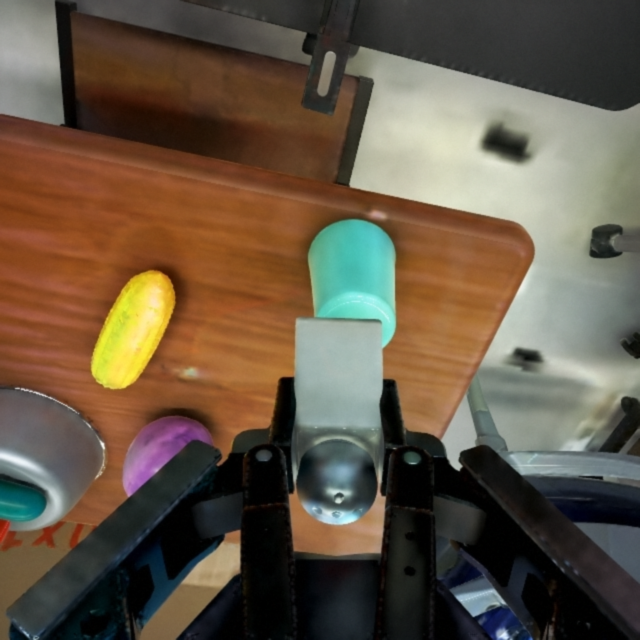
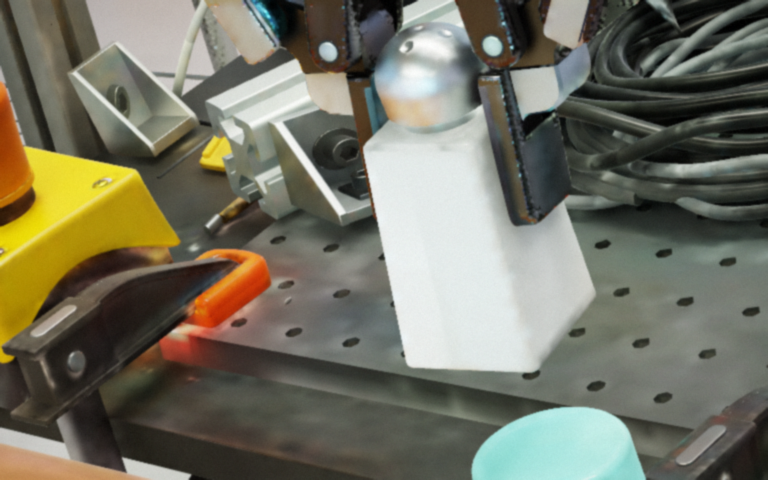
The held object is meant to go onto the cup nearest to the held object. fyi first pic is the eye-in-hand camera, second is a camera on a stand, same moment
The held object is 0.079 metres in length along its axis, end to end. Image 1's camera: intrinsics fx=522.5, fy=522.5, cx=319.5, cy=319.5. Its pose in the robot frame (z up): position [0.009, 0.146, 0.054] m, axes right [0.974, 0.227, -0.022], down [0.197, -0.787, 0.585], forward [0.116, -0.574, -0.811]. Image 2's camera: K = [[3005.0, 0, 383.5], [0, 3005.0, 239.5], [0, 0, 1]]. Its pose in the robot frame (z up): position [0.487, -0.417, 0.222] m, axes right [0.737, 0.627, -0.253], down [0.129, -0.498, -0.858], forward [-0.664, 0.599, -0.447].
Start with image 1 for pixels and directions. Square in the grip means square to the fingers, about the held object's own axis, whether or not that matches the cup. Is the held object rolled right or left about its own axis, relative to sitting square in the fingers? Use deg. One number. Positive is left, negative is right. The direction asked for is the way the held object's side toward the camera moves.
-2
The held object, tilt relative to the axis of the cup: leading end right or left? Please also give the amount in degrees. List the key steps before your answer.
Leading end at (337, 350)
50 mm back along its center line: (337, 440)
If it were straight, that would be at (338, 442)
The difference has a component of 1.0 px left
At about 2.91 px/mm, that's 1.0 / 2.91 = 0.3 mm
Its back end leans asin(0.3 / 50) = 0° that way
Answer: 0°
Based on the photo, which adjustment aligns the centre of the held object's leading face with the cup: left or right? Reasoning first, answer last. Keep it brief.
Leading end at (337, 350), cup at (355, 328)
Gap along the axis ≈ 26.8 mm
Pushed straight on, it lands at (337, 314)
Its miss has a component of 18.0 px left
Scale that way ≈ 2.14 px/mm
Offset = 18.0 / 2.14 = 8.4 mm
Answer: Right
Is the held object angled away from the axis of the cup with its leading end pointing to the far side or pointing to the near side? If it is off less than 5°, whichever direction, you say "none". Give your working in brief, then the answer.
If it were straight, the held object would be seen about 39° from end-on
It's seen about 38° from end-on
Its back end leans 39 - 38 = 1° to the near side, so its leading end points to the far side
Answer: none
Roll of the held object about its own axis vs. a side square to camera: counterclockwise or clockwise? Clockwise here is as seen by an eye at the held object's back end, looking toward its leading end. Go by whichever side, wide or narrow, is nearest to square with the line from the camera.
Clockwise
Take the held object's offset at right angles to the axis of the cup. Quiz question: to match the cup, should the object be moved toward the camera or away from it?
Away from it
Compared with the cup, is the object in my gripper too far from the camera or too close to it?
It's too close to the camera.
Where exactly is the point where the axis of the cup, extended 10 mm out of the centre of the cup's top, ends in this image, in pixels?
(356, 341)
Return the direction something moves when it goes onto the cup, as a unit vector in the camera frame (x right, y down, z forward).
[0.02, -0.58, 0.81]
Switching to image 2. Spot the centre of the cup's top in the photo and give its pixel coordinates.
(549, 448)
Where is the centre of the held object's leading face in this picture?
(502, 332)
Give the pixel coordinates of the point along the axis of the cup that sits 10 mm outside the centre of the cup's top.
(539, 412)
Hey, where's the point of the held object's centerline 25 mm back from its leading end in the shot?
(477, 240)
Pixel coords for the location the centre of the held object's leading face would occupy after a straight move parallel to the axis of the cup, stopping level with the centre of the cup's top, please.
(529, 427)
